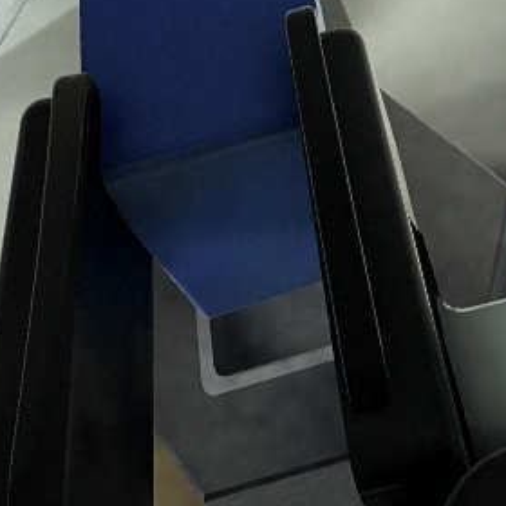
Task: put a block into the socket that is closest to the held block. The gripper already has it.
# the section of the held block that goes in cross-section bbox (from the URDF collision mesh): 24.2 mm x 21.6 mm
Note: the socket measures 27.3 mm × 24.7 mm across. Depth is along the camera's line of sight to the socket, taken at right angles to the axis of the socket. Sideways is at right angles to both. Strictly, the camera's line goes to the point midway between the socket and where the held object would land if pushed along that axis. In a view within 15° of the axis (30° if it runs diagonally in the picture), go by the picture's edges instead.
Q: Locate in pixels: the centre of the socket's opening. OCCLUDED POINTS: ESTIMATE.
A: (294, 250)

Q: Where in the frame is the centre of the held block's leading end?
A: (277, 199)

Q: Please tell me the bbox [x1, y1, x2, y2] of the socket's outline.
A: [198, 144, 391, 371]

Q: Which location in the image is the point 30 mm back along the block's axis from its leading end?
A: (196, 27)

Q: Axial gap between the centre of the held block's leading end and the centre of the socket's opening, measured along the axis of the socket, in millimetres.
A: 19.4 mm

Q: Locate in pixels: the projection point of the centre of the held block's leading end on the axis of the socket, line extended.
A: (258, 168)

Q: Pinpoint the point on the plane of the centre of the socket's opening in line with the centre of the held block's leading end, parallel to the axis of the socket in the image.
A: (312, 279)

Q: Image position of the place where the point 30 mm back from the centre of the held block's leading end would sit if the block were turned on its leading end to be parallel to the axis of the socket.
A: (201, 26)

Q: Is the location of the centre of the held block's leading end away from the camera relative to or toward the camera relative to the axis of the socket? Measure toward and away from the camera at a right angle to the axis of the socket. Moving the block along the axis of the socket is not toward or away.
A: Toward

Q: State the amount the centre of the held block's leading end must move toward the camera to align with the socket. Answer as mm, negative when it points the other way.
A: -5.0

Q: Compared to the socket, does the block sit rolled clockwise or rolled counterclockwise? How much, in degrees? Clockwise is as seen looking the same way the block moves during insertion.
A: Counterclockwise, 1°

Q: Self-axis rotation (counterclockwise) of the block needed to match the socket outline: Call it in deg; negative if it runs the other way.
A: -1

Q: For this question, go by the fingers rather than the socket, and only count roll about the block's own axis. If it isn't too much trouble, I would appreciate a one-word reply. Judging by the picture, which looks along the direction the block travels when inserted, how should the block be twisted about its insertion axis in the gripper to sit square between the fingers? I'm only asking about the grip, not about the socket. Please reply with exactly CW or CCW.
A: CW

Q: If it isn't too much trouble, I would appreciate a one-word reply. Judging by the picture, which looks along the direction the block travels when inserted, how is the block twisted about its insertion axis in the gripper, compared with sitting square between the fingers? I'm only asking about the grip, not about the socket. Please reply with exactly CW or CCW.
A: CCW

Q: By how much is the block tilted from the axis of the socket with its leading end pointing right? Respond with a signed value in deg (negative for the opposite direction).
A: +1

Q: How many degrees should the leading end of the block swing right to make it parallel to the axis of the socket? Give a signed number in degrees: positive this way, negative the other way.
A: -1

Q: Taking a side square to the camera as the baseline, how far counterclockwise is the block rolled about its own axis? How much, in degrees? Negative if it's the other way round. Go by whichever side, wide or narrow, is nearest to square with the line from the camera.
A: -12
